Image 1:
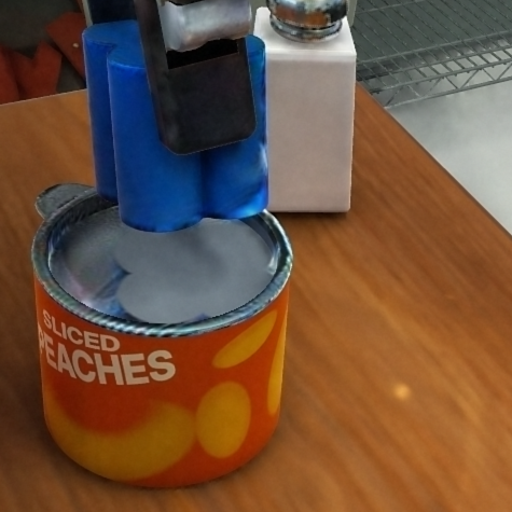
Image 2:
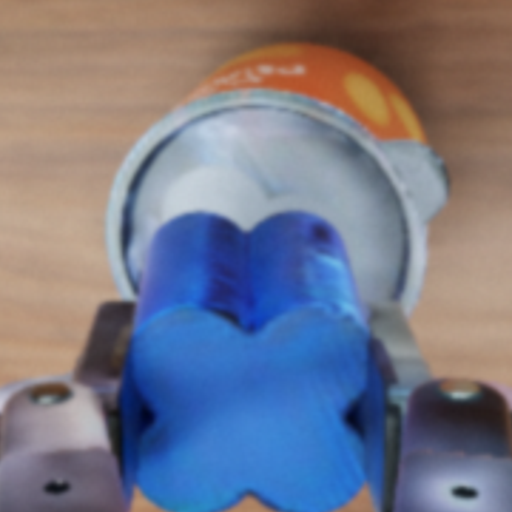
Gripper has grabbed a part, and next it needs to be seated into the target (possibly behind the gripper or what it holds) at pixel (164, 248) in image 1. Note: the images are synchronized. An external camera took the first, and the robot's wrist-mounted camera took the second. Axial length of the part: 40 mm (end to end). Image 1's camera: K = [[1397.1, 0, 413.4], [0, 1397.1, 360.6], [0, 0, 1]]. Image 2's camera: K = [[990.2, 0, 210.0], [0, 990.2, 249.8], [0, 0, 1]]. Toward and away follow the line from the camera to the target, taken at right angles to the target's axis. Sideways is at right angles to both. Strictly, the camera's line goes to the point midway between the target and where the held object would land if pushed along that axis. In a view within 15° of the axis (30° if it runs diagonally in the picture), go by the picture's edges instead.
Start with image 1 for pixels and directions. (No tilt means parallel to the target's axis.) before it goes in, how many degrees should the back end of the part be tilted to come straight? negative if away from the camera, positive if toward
+11°

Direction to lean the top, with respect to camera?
Toward the camera.

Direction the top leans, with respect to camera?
Away from the camera.

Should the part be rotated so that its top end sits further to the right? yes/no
yes

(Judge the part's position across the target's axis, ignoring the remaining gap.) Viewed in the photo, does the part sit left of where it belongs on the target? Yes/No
No

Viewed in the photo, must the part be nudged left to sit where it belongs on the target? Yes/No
Yes

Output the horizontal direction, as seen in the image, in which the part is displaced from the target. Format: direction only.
right

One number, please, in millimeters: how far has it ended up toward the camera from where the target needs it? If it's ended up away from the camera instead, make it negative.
-1.7 mm
